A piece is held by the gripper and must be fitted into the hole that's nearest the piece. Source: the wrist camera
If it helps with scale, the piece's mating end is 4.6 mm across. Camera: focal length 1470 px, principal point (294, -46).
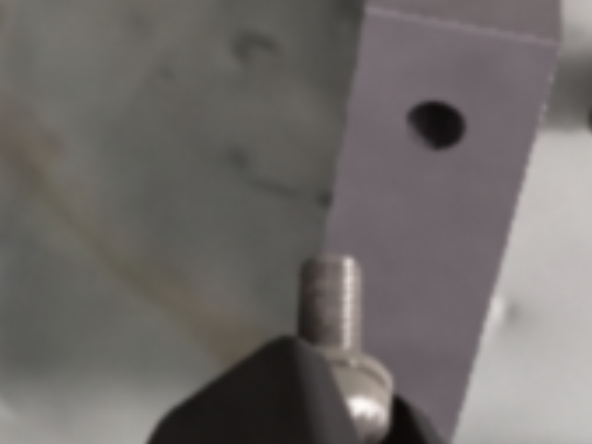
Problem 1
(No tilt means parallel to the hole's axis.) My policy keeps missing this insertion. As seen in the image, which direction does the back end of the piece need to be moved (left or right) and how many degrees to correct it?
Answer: Left, 6 degrees

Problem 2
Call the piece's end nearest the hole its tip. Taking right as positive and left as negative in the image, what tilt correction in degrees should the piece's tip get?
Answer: 6°

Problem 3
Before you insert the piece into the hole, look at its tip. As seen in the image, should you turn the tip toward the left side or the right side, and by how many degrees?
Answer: The right side, 6 degrees

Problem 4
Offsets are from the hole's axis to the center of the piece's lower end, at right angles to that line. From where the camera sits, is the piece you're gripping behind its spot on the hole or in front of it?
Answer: In front

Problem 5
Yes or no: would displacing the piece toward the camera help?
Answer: No

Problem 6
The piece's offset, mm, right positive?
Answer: -6.8 mm

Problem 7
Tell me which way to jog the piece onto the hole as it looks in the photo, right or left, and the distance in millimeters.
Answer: Right, 6.8 millimeters

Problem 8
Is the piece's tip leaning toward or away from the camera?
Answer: It's leaning toward the camera.

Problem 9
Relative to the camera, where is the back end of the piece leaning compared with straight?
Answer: Away from the camera

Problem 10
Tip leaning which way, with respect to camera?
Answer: Toward the camera.
